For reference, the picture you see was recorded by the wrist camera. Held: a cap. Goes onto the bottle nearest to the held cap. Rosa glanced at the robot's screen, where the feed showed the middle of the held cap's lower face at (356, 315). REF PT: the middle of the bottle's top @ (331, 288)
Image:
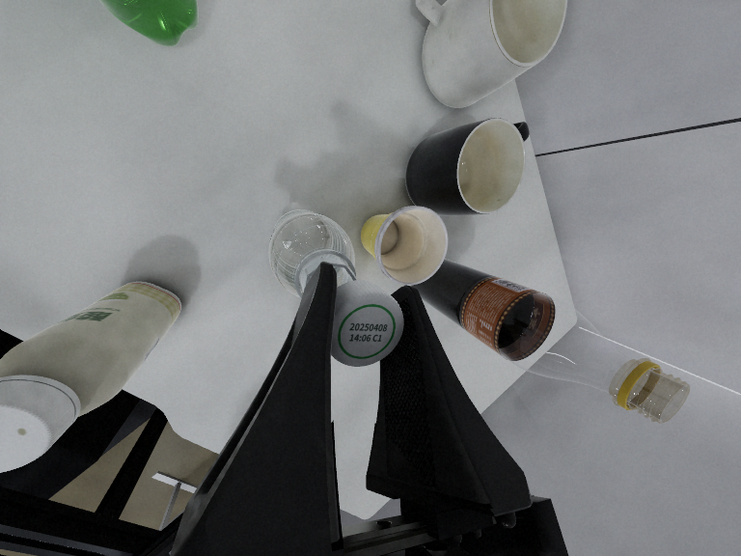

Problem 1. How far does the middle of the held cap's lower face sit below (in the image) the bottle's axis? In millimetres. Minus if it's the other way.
6.1
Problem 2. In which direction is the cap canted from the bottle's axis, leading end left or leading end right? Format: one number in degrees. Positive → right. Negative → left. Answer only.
0.0
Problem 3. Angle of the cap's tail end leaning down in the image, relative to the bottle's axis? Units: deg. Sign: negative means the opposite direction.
0.4
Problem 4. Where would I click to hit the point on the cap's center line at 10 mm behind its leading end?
(364, 326)
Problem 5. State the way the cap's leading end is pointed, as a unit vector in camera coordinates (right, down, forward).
[-0.34, -0.30, 0.89]
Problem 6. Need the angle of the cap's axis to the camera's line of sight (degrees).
31.6 deg
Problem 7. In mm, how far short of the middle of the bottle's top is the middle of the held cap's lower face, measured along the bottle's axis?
17.8 mm
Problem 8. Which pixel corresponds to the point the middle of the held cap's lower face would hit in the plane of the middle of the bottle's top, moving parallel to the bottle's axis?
(345, 299)
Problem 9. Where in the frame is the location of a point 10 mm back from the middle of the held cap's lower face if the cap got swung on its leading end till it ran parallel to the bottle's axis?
(364, 326)
